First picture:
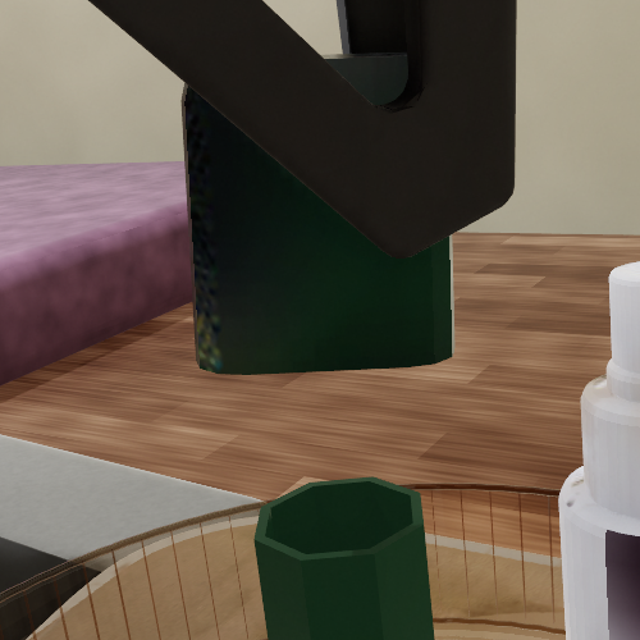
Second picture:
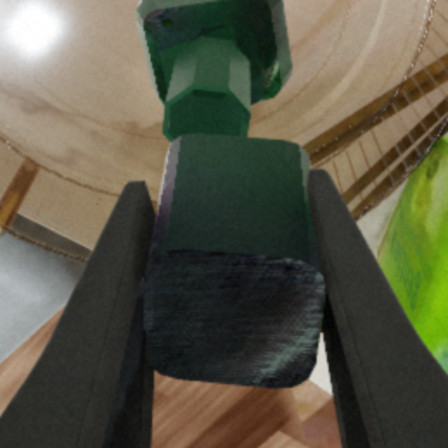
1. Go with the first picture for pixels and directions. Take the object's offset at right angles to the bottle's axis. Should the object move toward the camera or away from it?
away
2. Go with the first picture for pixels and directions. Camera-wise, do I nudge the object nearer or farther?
farther
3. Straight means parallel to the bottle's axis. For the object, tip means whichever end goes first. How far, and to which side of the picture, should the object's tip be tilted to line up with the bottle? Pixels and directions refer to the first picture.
4° to the right
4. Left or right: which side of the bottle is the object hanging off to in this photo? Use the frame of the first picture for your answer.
right
